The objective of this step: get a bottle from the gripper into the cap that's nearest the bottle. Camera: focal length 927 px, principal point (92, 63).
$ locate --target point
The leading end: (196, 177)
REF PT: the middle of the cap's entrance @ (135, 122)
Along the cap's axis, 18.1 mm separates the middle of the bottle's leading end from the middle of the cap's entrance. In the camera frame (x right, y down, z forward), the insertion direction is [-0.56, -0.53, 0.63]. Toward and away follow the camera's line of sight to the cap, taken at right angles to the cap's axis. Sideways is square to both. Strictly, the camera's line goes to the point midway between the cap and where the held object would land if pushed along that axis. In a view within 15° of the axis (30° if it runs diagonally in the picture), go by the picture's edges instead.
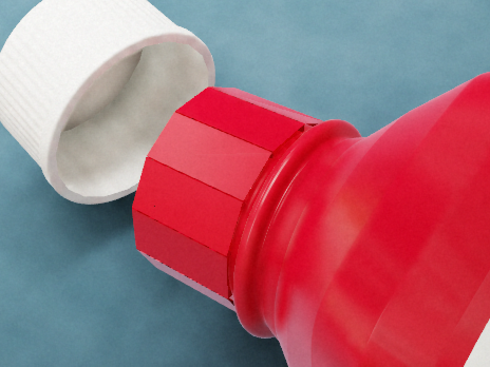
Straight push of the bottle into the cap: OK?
Not yet. Swing the bottle's tail end 17° down in the image, pivoting on its leading end. Shift the bottle 1.5 mm away from the camera. Then push it straight in.
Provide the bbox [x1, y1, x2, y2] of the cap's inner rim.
[56, 42, 208, 196]
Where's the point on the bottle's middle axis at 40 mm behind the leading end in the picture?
(416, 279)
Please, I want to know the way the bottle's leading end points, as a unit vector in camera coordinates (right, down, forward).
[-0.72, -0.29, 0.63]
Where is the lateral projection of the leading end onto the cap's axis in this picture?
(197, 182)
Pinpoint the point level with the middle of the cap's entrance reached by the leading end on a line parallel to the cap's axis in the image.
(133, 117)
